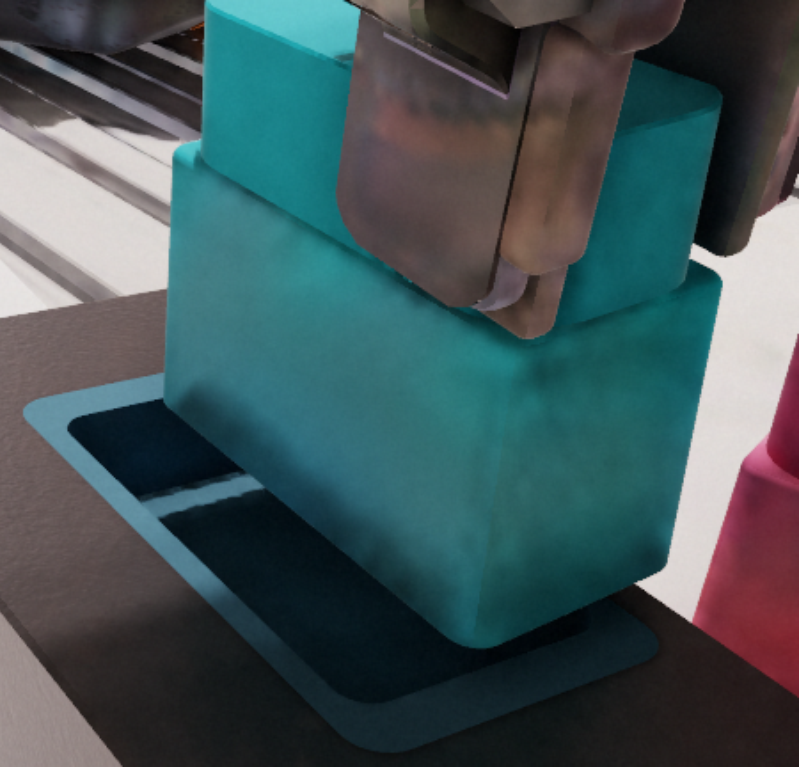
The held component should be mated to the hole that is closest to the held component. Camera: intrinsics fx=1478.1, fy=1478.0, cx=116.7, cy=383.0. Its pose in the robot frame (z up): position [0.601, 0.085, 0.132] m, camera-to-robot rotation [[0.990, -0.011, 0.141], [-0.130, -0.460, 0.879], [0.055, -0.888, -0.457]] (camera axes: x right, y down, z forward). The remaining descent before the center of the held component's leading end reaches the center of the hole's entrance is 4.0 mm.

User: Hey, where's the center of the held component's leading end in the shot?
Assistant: (393, 472)

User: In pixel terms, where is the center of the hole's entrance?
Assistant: (306, 512)

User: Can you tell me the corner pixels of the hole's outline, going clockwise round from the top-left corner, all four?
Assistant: (56, 421), (271, 374), (609, 623), (356, 712)

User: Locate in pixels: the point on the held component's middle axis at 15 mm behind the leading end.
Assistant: (404, 370)

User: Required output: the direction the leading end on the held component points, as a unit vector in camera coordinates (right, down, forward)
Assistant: [0.00, 0.86, 0.50]

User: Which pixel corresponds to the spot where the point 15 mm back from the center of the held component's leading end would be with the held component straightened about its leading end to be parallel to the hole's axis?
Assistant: (410, 368)

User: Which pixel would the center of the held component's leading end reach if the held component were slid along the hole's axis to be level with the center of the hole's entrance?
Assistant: (389, 499)

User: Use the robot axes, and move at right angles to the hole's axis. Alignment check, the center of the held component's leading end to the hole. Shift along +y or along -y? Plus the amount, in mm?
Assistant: -y, 2.6 mm

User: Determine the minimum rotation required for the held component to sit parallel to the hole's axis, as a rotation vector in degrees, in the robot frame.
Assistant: [-2, 4, 0]

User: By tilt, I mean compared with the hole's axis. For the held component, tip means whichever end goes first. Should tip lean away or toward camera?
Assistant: toward

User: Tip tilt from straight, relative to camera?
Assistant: 4° away from the camera.

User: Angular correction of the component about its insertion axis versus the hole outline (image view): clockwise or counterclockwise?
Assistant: clockwise

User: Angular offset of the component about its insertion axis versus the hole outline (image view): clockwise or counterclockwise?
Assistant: counterclockwise

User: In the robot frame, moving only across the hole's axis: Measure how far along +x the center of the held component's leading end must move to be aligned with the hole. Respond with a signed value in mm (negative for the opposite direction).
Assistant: -11.6

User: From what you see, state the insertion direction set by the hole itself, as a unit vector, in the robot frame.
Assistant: [0.00, 0.00, -1.00]

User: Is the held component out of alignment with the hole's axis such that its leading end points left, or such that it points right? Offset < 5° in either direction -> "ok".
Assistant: ok

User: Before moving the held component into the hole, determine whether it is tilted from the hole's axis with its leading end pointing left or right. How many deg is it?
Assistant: right, 3°

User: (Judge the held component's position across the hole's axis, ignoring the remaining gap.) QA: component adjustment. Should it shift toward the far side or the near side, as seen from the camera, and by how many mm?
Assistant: Near side, 6.4 mm

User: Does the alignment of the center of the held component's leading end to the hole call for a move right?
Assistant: no

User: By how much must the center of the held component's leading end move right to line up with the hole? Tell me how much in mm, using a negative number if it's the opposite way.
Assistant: -10.1
